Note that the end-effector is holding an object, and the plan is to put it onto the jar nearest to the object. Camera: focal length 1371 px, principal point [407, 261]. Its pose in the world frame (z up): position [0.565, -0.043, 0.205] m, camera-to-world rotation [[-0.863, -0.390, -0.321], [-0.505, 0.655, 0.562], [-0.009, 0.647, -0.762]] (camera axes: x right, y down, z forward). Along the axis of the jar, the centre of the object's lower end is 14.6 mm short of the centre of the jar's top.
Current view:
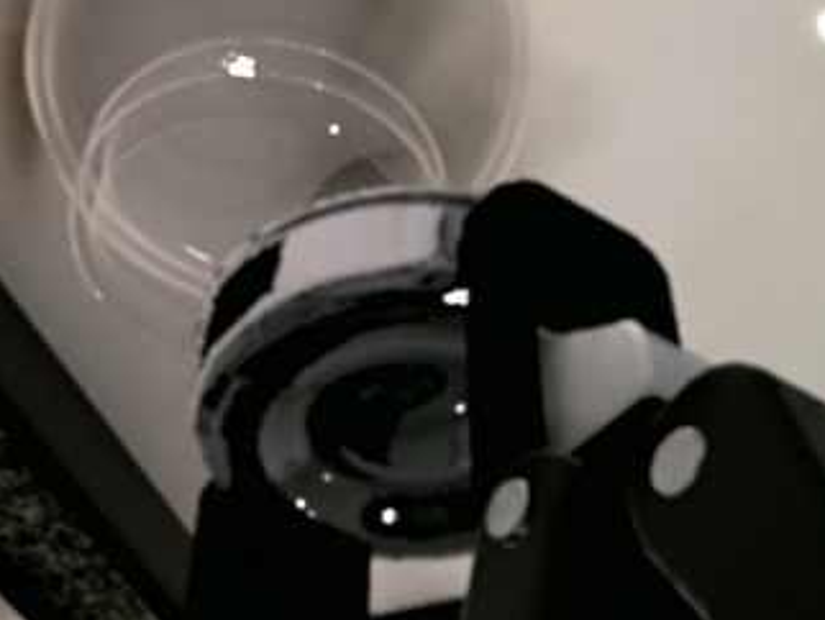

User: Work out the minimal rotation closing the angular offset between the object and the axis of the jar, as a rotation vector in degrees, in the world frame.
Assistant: [3, 3, 0]
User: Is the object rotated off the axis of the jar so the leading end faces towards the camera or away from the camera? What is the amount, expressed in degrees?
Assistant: Towards, 4°
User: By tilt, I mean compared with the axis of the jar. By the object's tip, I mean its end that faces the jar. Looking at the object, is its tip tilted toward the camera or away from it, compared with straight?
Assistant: toward
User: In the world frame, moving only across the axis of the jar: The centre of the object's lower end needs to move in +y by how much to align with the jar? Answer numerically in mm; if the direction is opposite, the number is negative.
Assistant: 9
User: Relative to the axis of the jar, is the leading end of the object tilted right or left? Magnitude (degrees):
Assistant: Left, 1°
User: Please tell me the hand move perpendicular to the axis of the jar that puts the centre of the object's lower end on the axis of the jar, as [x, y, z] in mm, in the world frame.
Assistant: [18.4, 8.8, 0.0]
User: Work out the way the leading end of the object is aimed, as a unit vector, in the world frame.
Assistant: [0.05, -0.05, -1.00]
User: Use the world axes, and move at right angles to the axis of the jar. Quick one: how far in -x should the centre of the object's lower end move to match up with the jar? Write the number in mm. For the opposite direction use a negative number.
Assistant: -18
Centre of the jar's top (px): [256, 258]
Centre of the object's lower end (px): [414, 348]
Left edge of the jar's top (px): [68, 244]
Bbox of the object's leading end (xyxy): [195, 183, 633, 480]
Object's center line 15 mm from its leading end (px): [416, 446]
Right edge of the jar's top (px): [441, 272]
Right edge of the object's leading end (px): [629, 360]
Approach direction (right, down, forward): [0.01, -0.65, 0.76]
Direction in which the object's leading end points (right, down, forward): [-0.01, -0.70, 0.72]
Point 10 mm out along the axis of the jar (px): [248, 311]
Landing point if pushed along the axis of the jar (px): [415, 269]
